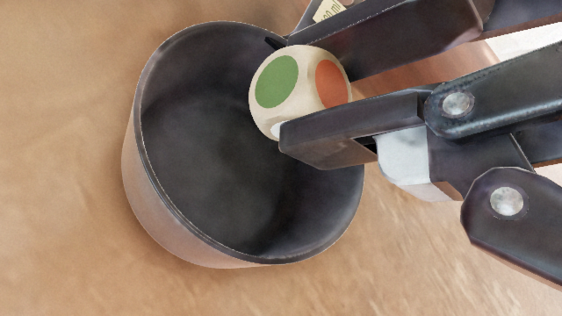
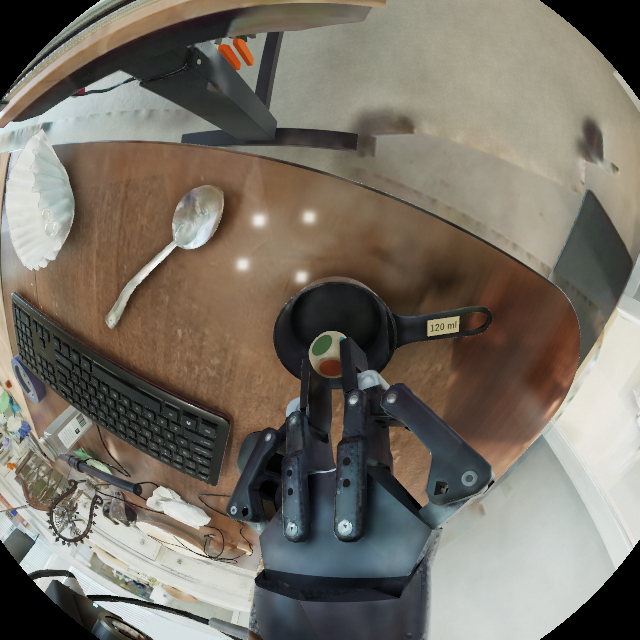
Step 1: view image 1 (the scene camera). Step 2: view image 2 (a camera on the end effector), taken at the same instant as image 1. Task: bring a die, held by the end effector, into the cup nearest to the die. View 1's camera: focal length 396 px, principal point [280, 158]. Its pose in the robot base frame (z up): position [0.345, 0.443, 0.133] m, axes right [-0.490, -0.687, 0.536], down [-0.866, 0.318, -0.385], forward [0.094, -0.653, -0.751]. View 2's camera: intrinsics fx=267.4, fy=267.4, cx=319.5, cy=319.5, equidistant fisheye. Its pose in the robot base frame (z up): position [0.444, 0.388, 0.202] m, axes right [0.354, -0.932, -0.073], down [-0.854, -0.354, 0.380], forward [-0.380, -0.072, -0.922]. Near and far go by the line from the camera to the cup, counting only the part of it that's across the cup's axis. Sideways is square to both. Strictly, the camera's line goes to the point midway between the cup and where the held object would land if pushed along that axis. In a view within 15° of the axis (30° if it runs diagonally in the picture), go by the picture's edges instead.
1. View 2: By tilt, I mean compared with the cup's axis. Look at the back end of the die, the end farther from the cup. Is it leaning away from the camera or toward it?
Away
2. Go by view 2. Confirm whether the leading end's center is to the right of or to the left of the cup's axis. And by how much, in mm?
Left, 2 mm
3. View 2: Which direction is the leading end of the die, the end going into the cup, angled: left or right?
left
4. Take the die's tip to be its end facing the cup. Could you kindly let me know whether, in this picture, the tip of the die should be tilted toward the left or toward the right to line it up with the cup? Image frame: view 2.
The tip should be tilted toward the right.
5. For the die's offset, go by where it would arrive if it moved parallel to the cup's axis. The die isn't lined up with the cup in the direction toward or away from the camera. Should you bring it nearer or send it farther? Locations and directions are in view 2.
Farther
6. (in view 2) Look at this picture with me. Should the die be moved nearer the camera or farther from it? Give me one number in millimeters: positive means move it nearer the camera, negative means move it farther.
-4 mm
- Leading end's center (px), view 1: [272, 107]
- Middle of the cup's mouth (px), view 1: [267, 129]
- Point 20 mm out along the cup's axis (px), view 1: [303, 98]
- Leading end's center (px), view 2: [332, 342]
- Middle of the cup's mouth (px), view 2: [334, 340]
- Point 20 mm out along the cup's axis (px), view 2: [333, 355]
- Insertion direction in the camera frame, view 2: [0.07, -0.38, 0.92]
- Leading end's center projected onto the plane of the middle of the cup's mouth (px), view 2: [332, 335]
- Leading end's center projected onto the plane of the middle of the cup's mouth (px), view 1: [255, 123]
